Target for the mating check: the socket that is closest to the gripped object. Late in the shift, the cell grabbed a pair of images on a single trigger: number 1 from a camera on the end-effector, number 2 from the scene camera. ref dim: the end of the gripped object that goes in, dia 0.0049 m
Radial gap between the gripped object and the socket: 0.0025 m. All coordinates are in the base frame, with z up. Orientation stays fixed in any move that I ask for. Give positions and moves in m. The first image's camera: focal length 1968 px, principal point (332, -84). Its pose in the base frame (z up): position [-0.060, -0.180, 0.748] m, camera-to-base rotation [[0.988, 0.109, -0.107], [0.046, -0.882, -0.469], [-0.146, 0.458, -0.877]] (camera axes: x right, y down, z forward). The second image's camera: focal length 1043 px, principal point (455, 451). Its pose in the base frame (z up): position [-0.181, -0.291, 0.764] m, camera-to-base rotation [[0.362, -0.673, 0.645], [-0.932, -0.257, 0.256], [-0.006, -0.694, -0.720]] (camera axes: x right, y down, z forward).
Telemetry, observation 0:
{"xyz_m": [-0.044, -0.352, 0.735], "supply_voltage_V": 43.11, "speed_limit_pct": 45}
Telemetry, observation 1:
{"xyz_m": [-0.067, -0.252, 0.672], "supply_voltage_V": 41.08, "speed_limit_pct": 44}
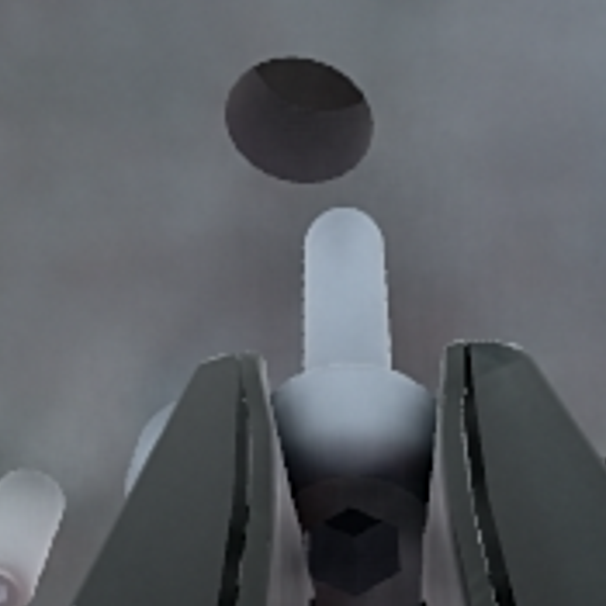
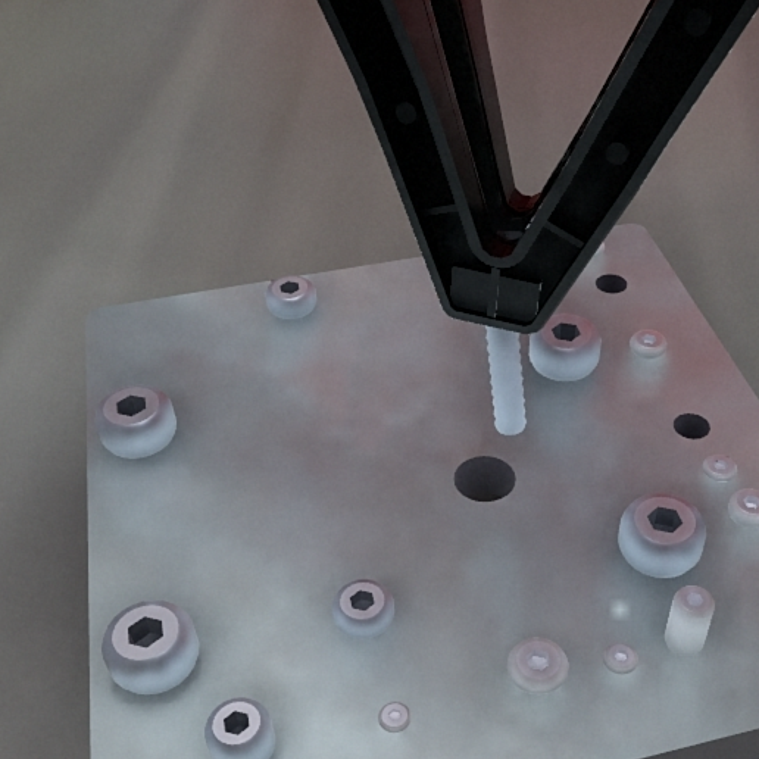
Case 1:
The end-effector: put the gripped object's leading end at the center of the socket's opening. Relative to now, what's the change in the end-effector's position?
[-0.004, 0.003, -0.008]
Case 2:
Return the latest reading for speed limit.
44%
